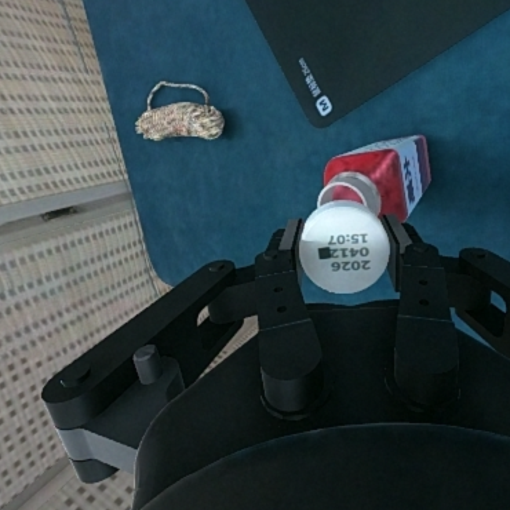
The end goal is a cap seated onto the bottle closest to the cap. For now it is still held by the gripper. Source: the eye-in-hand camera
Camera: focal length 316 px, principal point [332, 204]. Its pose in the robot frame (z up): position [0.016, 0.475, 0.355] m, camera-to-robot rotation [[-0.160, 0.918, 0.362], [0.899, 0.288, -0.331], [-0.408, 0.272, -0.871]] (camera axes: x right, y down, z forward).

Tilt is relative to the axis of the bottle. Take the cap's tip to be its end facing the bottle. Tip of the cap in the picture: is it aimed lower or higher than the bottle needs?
lower
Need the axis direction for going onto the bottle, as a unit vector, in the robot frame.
[0.00, 0.00, -1.00]
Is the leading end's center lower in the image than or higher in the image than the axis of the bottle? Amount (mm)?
lower, 1.3 mm
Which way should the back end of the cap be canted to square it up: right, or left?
It should be canted left.
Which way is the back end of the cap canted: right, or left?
It's canted right.
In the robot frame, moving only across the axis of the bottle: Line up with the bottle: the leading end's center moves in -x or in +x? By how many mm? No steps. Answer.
+x, 1.9 mm
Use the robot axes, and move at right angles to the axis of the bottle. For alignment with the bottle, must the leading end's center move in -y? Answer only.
yes
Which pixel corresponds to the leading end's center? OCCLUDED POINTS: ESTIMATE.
[343, 240]
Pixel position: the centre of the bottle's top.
[341, 208]
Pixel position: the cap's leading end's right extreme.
[384, 243]
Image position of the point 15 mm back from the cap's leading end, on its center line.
[344, 250]
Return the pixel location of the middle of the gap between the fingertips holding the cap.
[343, 238]
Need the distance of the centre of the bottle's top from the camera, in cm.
19.6 cm
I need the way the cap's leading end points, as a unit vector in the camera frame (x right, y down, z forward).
[0.00, -0.17, 0.99]
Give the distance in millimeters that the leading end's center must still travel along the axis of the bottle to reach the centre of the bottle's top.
42.0 mm
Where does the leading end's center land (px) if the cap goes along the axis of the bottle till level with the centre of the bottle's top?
[369, 214]
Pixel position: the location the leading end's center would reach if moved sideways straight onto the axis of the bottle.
[309, 232]
